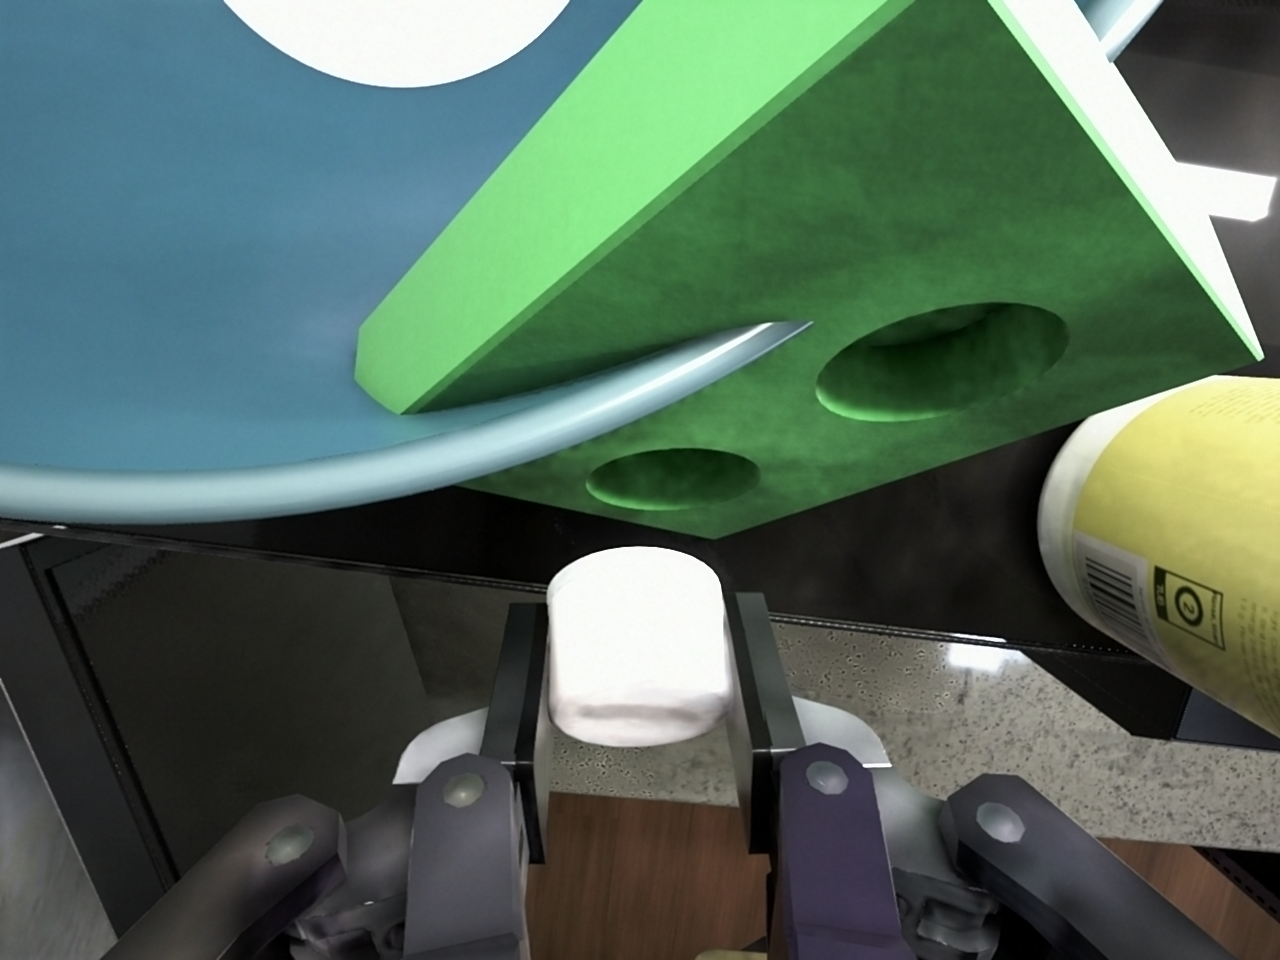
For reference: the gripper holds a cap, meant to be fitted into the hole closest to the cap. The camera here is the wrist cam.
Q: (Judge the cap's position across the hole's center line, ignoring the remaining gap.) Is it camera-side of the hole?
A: No.
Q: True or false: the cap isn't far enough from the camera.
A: False
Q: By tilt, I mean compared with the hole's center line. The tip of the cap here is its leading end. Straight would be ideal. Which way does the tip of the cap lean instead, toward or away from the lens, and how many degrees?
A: Away from the lens, 17.9°
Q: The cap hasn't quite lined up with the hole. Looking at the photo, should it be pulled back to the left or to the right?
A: It should be pulled back to the right.
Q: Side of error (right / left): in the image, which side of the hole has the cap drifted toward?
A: Left
